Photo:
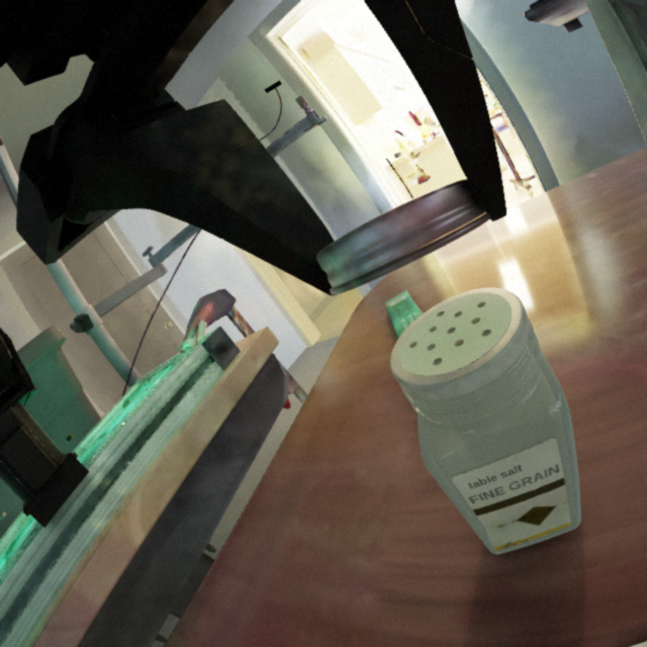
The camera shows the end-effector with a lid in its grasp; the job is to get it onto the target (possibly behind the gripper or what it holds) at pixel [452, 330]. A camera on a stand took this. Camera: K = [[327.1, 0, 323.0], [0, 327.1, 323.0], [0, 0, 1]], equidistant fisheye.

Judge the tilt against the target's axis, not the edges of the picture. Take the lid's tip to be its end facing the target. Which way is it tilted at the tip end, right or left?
left
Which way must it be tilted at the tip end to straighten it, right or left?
right
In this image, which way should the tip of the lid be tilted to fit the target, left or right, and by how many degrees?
Right, 5 degrees
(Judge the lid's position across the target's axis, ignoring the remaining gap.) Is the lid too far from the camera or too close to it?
Too far from the camera, by 4.2 mm.
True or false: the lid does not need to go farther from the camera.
True
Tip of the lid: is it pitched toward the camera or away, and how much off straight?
Toward, 11°
